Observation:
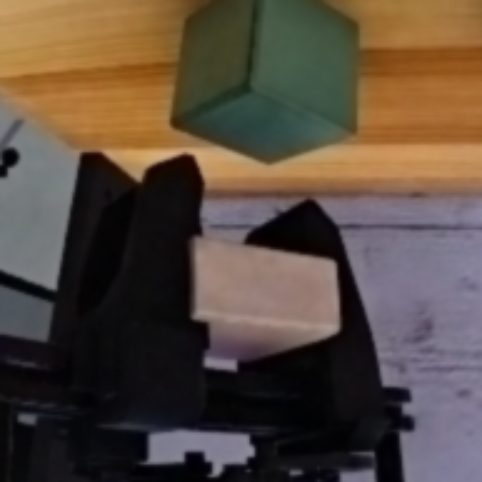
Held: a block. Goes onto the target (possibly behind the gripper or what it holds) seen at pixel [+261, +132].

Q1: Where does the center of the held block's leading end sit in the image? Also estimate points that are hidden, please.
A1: [232, 271]
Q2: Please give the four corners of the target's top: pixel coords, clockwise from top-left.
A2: [165, 128], [250, 86], [359, 138], [268, 167]
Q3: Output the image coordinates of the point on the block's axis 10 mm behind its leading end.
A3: [233, 320]
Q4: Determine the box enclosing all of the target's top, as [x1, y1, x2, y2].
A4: [165, 86, 359, 167]
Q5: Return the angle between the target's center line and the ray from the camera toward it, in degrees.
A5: 67 deg
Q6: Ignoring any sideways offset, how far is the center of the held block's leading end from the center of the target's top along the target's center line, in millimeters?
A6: 31 mm
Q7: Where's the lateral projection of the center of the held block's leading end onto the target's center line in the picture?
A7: [246, 273]
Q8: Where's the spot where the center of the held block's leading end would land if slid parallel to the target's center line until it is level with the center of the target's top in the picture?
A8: [247, 130]
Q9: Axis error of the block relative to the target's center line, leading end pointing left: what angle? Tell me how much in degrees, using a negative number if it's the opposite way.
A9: 7
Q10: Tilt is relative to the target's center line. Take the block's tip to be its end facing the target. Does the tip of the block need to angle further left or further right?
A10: Further right
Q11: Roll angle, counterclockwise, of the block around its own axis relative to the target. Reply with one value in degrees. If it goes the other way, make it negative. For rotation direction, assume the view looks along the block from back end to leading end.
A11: 11
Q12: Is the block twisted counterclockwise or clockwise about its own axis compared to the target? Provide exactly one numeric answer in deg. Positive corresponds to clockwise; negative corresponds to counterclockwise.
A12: -11
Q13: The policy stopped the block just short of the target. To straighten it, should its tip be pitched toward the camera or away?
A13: Its tip should be pitched toward the camera.
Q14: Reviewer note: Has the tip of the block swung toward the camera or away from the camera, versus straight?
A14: The tip has swung 9° away from the camera.
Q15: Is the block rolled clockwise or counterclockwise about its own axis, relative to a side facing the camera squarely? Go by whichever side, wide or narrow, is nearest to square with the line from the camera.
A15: clockwise
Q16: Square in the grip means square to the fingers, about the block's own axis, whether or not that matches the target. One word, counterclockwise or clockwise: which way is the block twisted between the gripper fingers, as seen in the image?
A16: counterclockwise
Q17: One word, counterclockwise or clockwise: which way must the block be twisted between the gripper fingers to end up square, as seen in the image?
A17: clockwise
